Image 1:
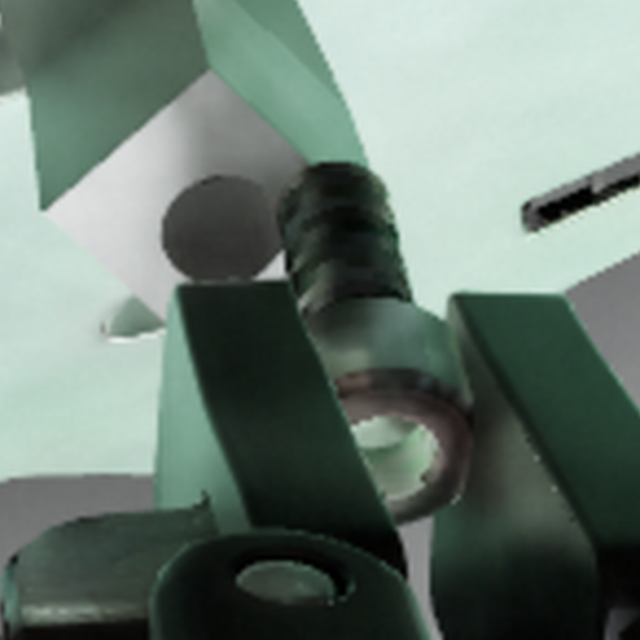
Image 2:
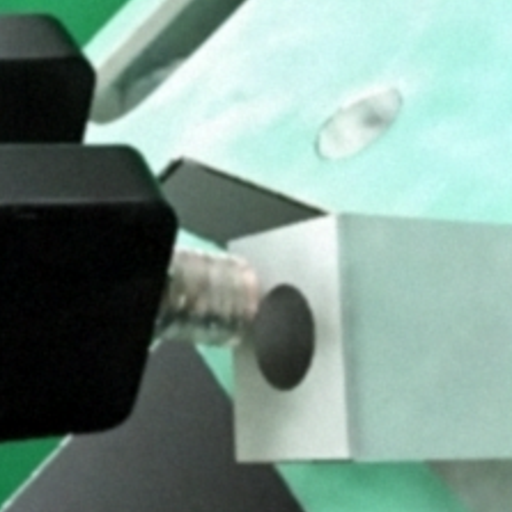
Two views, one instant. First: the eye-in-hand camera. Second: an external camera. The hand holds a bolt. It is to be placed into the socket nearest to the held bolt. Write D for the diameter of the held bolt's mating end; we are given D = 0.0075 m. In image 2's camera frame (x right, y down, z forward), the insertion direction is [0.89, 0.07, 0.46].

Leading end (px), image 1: (333, 207)
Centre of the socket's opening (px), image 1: (223, 231)
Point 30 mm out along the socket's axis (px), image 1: (285, 497)
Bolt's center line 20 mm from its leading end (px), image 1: (374, 413)
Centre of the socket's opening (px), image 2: (283, 337)
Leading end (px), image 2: (228, 302)
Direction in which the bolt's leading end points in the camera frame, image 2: [0.82, 0.18, 0.54]
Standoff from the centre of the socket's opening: 1 mm
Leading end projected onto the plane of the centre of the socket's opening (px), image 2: (236, 302)
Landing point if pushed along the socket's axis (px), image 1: (331, 201)
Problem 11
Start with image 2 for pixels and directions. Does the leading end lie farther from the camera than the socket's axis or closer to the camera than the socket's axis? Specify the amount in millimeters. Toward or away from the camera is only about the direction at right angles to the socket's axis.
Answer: Farther, 7 mm
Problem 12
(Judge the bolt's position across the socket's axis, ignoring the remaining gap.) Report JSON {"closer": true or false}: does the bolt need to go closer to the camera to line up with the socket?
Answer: {"closer": true}
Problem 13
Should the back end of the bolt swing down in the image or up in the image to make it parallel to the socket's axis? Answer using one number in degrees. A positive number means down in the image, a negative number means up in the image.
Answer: +6
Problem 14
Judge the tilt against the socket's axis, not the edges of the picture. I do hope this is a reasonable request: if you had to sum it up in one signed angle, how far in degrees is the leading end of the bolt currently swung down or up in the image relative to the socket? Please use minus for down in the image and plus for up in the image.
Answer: -6°
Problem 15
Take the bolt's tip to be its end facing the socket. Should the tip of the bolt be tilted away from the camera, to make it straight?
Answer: No
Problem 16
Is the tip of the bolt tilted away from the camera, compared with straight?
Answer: Yes
